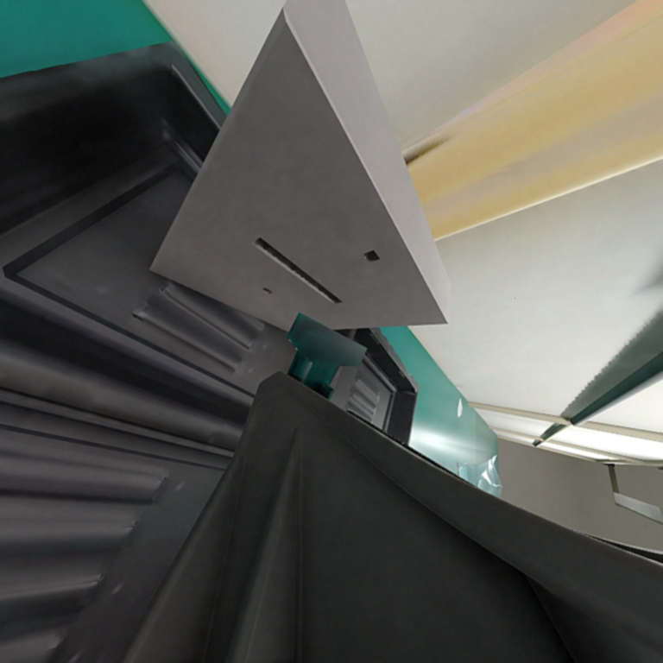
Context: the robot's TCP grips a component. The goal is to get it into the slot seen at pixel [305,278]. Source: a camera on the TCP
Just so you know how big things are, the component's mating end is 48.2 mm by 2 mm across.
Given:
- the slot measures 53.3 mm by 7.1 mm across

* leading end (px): (338, 331)
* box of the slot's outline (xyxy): [251, 237, 343, 303]
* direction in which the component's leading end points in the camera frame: [0.44, -0.90, -0.01]
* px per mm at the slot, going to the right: 2.1
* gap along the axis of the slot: 20.3 mm
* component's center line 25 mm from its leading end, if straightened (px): (327, 382)
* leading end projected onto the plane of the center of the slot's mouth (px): (346, 295)
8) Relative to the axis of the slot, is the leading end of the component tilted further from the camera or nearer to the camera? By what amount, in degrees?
nearer, 18°
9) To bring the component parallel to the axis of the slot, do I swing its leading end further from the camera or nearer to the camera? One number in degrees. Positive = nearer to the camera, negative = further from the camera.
-18
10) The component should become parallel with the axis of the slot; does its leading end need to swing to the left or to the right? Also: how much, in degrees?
left, 12°
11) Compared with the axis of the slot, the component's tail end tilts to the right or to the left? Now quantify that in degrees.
left, 12°
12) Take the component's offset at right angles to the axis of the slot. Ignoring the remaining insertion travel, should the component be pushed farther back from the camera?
No.
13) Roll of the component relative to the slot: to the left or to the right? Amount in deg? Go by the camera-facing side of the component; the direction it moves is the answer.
left, 6°
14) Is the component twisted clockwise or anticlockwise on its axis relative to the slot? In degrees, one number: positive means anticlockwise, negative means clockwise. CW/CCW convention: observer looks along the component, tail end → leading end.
6
